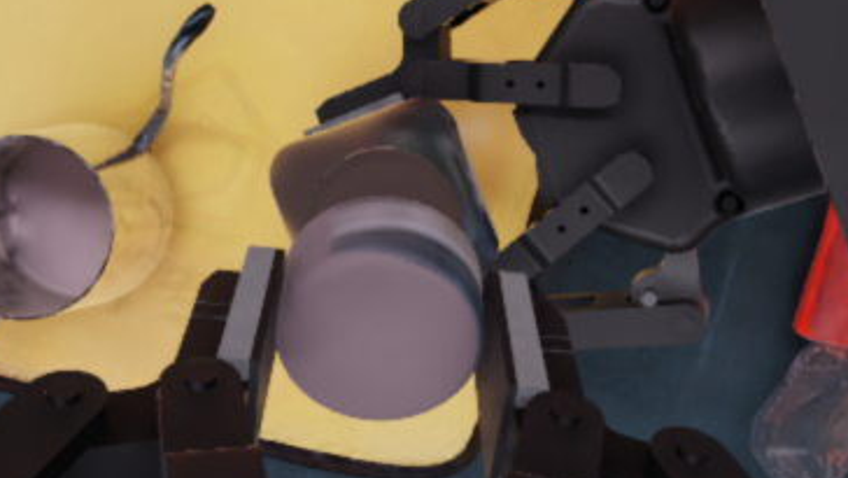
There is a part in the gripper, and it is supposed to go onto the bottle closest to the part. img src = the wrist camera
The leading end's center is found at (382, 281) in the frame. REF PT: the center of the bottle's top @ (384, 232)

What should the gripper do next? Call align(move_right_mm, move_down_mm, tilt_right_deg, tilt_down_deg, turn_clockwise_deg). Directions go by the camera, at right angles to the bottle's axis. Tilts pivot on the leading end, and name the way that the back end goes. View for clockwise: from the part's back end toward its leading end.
align(0.3, -8.2, 1, -26, 0)
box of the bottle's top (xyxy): [312, 161, 456, 304]
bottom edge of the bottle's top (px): (384, 305)
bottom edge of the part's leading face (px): (383, 361)
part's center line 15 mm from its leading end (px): (380, 325)
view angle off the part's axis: 33.2°
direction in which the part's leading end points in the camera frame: [0.00, -0.45, 0.89]
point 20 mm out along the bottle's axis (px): (383, 240)
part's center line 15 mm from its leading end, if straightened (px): (381, 291)
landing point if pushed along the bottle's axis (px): (383, 270)
